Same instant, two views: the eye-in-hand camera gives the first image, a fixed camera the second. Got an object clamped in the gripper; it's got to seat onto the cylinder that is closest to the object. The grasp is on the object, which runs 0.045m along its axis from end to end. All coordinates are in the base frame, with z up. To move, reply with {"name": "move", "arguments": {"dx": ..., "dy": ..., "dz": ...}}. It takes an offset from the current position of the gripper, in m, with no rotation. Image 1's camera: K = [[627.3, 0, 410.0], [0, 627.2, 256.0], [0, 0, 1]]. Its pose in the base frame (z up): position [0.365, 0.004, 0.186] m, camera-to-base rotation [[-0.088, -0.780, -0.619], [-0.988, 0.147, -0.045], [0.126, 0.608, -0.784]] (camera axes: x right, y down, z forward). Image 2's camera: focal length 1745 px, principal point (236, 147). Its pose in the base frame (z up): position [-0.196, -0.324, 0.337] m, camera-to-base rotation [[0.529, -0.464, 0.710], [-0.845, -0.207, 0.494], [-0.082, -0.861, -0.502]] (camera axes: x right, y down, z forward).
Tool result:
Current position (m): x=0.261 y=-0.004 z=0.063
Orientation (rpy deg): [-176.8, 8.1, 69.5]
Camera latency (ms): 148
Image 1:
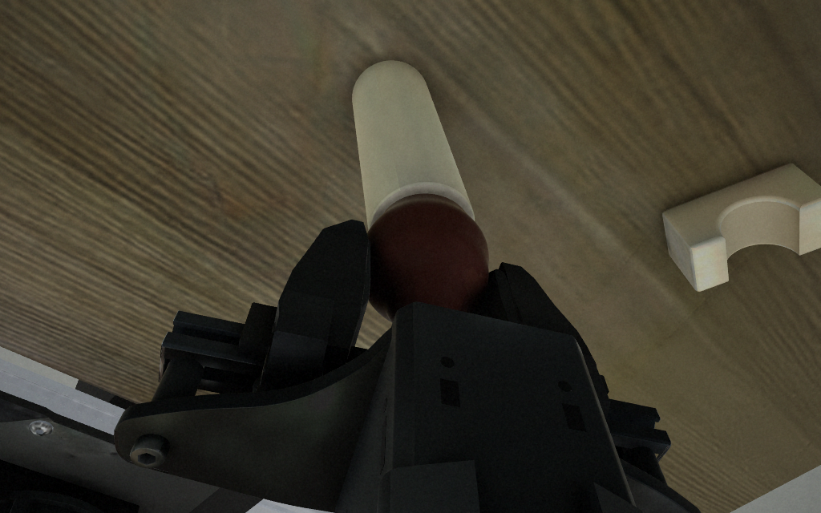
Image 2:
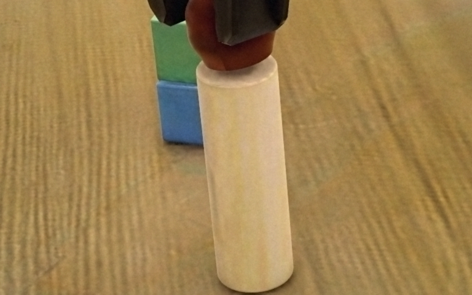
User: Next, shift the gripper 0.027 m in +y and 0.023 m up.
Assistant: {"name": "move", "arguments": {"dx": 0.000, "dy": 0.027, "dz": 0.023}}
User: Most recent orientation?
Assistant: [-176.8, 8.1, 69.5]
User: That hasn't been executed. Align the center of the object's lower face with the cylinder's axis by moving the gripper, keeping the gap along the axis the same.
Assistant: {"name": "move", "arguments": {"dx": -0.002, "dy": 0.000, "dz": 0.000}}
